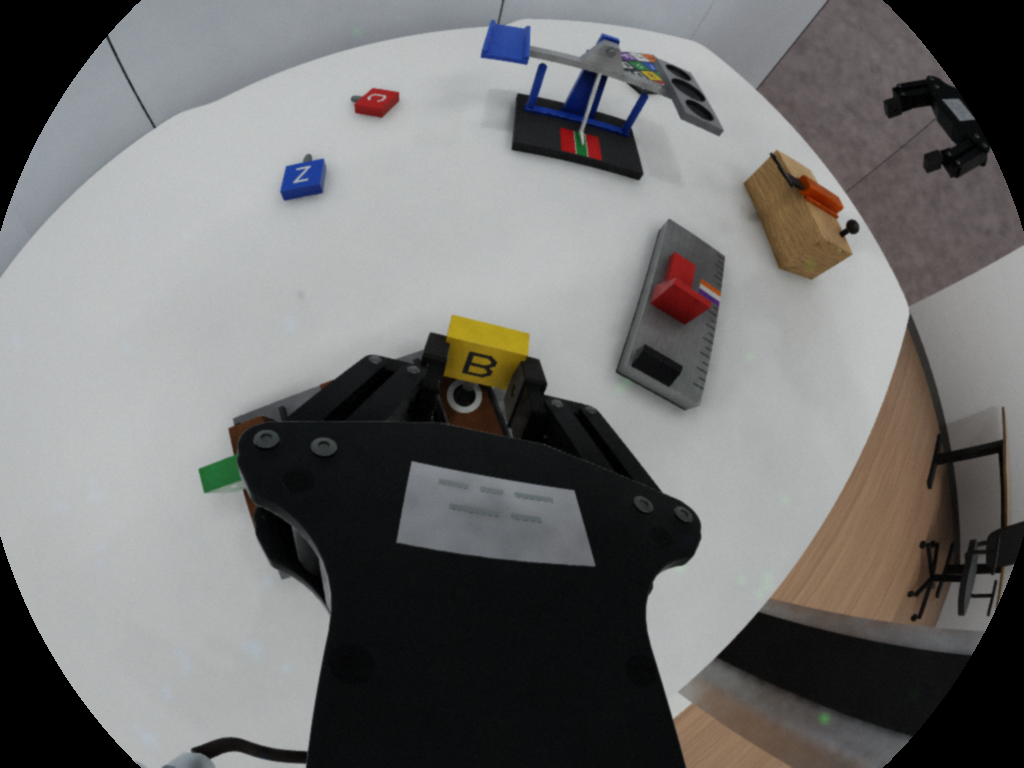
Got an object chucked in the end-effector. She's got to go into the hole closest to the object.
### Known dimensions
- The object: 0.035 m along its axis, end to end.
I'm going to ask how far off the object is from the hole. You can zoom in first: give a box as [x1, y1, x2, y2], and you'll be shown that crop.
[430, 320, 530, 420]
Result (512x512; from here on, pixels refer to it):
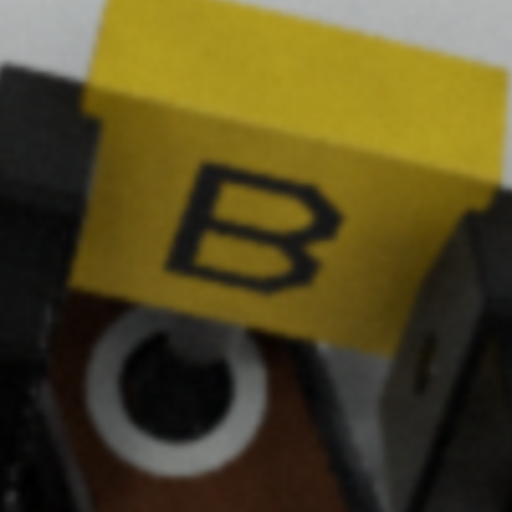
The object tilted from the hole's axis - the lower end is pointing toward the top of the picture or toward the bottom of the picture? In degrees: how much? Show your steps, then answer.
Lower end at [197, 339]
30 mm back along its center line: [287, 119]
If it were straight, that would be at [235, 223]
The difference has a component of 113.1 px toward the top of the picture
At about 15.19 px/mm, that's 113.1 / 15.19 = 7.4 mm
Its top leans asin(7.4 / 30) = 14° that way, so its lower end points toward the bottom of the picture
So: 14° down
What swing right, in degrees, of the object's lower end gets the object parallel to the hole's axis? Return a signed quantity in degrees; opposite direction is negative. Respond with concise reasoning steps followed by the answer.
Lower end at [197, 339]
30 mm back along its center line: [287, 119]
If it were straight, that would be at [235, 223]
The difference has a component of 51.9 px right
At about 15.99 px/mm, that's 51.9 / 15.99 = 3.2 mm
Its top leans asin(3.2 / 30) = 6° that way, so its lower end points left
So: 6
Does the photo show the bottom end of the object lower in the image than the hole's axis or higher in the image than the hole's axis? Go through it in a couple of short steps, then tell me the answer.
Lower end at [197, 339], hole at [177, 387]
Gap along the axis ≈ 2.1 mm
Pushed straight in, it lands at [195, 346]
Its miss has a component of 41.9 px toward the top of the picture
Scale that way ≈ 12.6 px/mm
Offset = 41.9 / 12.6 = 3.3 mm
So: higher
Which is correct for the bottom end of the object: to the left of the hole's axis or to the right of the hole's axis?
right
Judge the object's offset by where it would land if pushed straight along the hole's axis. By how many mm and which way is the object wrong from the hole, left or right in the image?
1.3 mm right
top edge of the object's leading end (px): [196, 309]
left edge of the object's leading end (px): [164, 336]
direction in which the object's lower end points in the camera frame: [-0.29, 0.47, 0.83]
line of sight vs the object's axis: 30°
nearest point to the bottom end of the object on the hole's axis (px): [178, 381]
